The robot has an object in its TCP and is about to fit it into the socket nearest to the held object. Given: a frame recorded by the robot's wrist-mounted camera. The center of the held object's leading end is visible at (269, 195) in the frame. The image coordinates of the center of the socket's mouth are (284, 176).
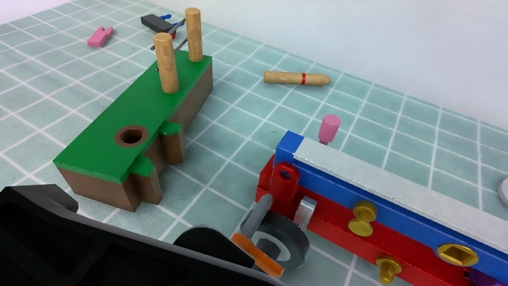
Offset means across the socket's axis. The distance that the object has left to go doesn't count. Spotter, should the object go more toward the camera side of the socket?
Yes
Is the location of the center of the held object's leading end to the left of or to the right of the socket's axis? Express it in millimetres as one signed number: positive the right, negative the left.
-1.8
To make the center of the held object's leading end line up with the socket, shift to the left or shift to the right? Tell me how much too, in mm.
right, 1.8 mm
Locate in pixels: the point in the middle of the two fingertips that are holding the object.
(219, 276)
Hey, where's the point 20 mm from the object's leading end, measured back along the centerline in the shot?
(256, 218)
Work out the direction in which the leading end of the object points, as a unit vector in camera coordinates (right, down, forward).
[0.47, -0.59, 0.66]
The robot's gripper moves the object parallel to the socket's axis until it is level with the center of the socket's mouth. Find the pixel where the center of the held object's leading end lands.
(277, 182)
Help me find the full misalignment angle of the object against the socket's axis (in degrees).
1°
